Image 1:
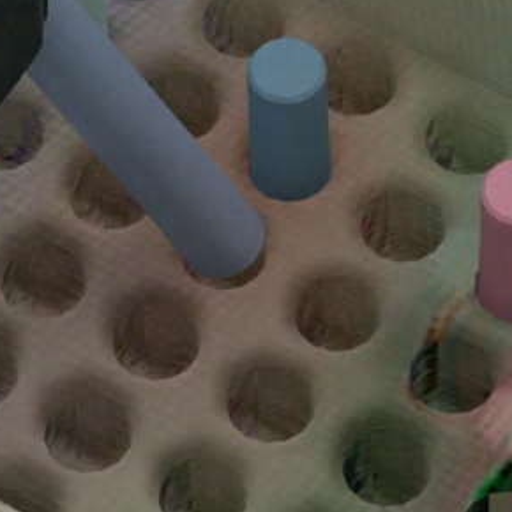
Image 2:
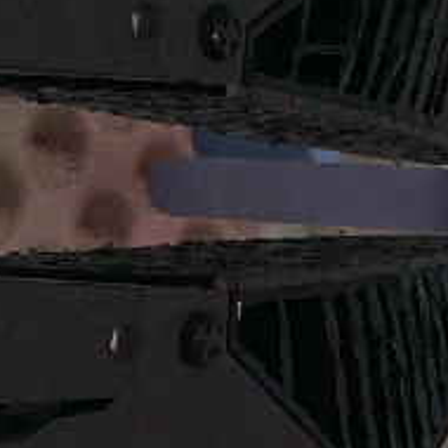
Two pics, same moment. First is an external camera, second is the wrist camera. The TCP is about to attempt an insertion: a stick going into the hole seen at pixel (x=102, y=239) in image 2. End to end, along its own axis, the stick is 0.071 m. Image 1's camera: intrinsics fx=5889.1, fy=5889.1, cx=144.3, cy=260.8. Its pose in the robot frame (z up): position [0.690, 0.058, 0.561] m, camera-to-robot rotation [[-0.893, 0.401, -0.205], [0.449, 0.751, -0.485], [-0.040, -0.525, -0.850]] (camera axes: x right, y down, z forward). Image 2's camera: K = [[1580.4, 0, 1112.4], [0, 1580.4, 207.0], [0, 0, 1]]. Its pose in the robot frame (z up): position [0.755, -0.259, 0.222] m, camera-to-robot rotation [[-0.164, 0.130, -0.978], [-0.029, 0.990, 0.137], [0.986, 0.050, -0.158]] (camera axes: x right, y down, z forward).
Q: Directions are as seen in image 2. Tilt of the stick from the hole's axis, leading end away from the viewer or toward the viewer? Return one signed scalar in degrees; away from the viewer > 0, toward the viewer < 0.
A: 20
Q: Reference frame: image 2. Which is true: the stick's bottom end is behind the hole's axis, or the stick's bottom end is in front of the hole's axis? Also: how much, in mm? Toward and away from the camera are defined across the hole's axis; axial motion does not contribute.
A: 9.6 mm behind
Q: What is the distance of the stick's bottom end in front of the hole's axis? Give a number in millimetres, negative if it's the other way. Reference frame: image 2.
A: -9.6
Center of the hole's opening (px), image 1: [156, 342]
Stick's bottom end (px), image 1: [224, 239]
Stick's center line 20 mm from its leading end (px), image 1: [154, 157]
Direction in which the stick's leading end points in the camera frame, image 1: [0.36, 0.40, 0.84]
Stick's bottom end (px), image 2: [177, 186]
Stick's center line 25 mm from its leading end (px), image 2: [288, 192]
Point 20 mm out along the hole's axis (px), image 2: [236, 247]
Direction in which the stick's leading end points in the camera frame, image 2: [-0.88, -0.04, 0.48]
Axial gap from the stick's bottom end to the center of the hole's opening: 2.6 mm
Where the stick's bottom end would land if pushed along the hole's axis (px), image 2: [160, 185]
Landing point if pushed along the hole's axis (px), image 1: [225, 253]
